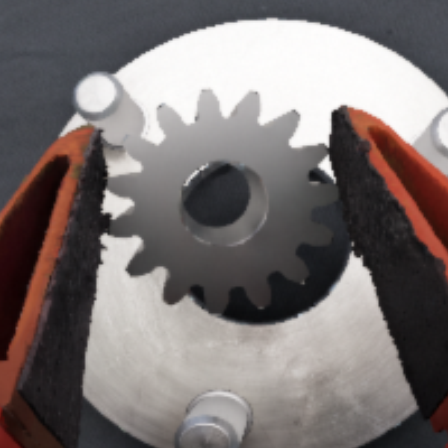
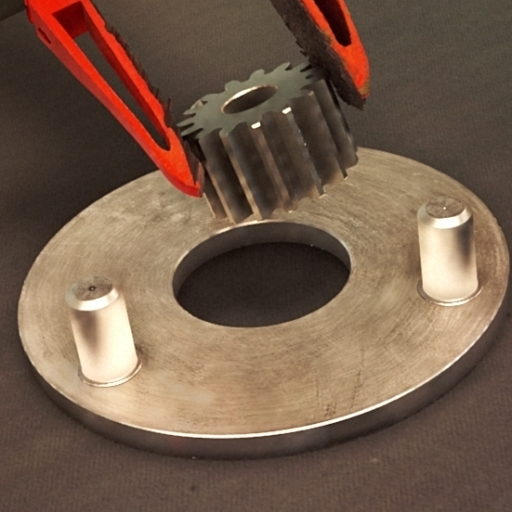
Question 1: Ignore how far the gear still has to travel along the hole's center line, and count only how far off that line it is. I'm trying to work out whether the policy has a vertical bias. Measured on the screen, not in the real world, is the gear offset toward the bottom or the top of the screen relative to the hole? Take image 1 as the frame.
Top
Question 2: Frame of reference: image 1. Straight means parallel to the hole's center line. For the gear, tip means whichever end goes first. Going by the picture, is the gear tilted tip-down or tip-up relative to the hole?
tip-up
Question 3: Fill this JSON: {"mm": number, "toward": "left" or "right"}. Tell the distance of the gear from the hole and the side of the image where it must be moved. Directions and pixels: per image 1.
{"mm": 8.0, "toward": "right"}
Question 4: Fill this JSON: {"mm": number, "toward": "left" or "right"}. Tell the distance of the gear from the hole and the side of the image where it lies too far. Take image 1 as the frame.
{"mm": 8.0, "toward": "left"}
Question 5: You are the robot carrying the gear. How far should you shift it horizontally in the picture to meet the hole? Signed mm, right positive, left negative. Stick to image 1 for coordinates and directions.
+8.0 mm
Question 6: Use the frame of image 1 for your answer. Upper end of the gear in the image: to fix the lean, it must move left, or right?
left
